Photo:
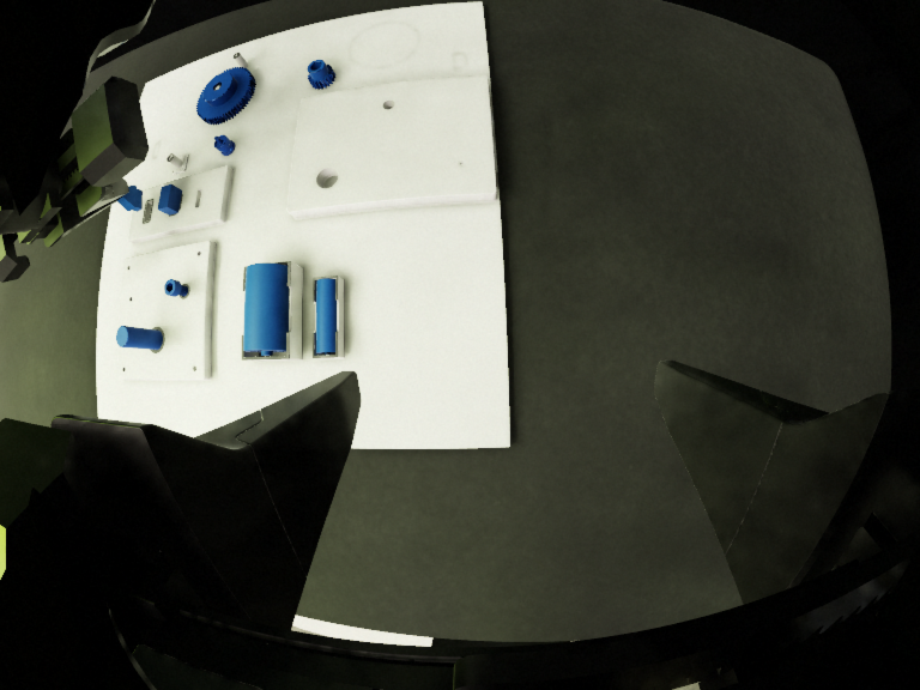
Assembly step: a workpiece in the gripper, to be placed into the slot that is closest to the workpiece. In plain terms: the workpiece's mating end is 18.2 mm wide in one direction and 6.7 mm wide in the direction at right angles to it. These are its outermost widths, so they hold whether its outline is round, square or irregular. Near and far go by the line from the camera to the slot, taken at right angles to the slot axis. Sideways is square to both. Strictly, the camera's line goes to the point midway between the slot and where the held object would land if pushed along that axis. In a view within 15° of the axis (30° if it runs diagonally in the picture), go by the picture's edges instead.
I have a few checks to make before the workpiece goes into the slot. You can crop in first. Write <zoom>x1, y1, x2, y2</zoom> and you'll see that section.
<zoom>80, 150, 200, 270</zoom>
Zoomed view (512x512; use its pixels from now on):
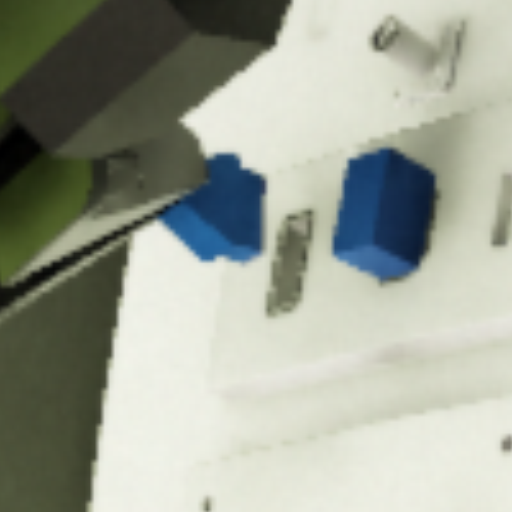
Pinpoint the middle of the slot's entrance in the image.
(289, 262)
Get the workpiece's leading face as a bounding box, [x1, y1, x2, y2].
[244, 175, 266, 265]
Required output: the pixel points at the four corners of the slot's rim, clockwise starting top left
(285, 224), (308, 217), (294, 302), (271, 308)
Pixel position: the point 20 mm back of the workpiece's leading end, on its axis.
(189, 195)
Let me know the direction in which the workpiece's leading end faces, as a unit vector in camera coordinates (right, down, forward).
[0.07, -0.02, 1.00]
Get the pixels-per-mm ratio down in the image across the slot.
4.7
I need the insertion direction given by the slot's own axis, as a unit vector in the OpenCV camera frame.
[0.06, 0.06, 1.00]
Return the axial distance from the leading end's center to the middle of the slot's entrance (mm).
14.3 mm
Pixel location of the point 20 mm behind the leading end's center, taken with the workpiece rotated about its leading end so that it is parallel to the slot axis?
(191, 188)
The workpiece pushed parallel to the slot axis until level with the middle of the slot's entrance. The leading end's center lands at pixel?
(297, 241)
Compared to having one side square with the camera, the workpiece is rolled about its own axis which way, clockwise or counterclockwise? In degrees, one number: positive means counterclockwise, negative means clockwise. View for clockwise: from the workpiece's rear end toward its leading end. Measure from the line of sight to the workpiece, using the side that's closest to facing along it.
34
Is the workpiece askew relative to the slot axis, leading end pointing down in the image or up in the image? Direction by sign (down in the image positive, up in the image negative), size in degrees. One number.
-4
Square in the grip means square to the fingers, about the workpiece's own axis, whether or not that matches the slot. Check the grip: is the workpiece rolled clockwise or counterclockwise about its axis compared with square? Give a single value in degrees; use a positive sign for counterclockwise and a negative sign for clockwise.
-7
